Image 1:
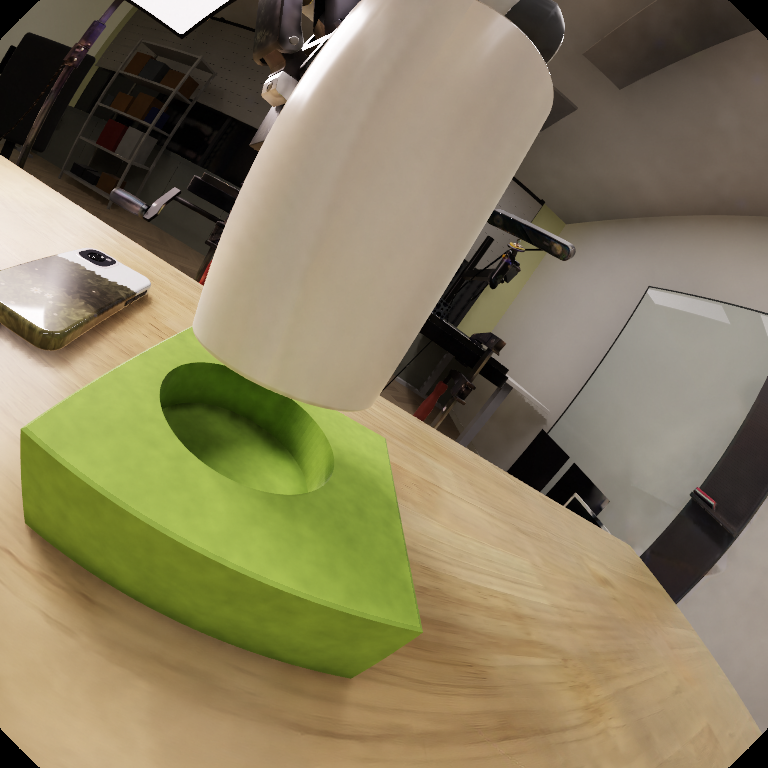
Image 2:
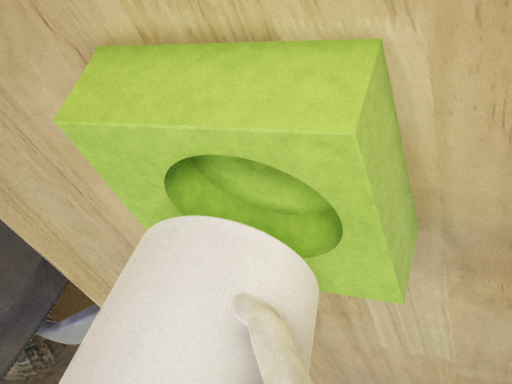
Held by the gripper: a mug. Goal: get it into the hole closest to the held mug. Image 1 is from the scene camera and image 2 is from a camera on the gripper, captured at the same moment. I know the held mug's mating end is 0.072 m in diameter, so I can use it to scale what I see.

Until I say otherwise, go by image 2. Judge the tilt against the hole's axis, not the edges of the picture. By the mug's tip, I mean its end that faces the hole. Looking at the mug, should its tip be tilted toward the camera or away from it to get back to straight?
toward
